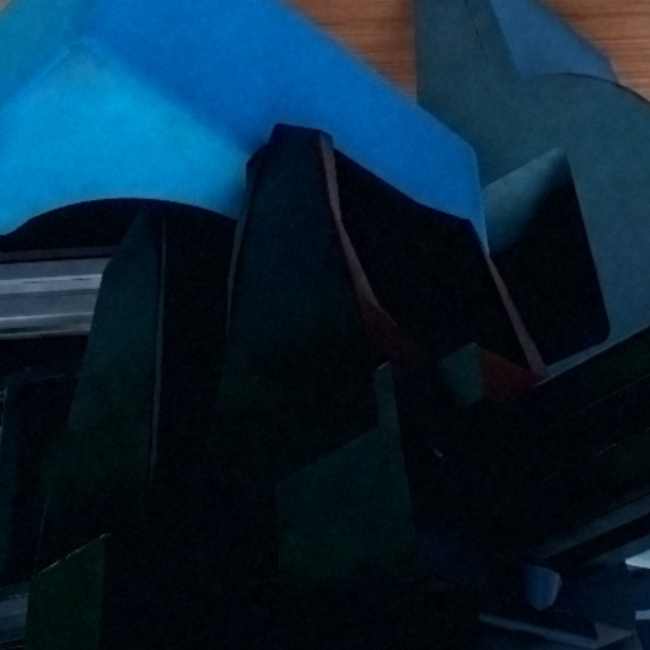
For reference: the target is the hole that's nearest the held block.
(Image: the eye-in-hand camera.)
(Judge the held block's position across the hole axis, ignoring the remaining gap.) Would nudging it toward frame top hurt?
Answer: No
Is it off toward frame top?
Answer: No
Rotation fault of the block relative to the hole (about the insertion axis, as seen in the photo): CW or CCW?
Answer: CCW
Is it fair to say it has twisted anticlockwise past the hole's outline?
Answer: Yes
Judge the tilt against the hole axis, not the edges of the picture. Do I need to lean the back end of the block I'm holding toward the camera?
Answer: Yes.
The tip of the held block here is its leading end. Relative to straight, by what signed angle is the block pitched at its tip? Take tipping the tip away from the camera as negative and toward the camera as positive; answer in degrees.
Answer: +9°
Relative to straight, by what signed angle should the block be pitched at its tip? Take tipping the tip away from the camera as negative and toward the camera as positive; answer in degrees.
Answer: -9°
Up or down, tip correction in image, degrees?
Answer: Up 8°
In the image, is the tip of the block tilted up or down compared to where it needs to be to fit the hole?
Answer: down
